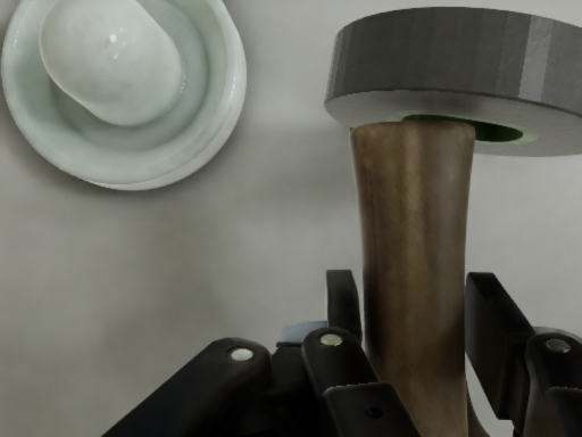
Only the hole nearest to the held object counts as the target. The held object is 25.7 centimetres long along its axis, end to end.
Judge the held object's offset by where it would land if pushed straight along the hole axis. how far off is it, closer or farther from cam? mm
closer, 21.0 mm
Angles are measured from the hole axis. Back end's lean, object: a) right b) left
a
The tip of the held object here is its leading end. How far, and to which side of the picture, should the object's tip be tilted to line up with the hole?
11° to the right
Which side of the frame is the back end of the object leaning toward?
Right
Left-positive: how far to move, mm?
-13.7 mm
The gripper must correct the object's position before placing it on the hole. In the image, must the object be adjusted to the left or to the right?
To the right
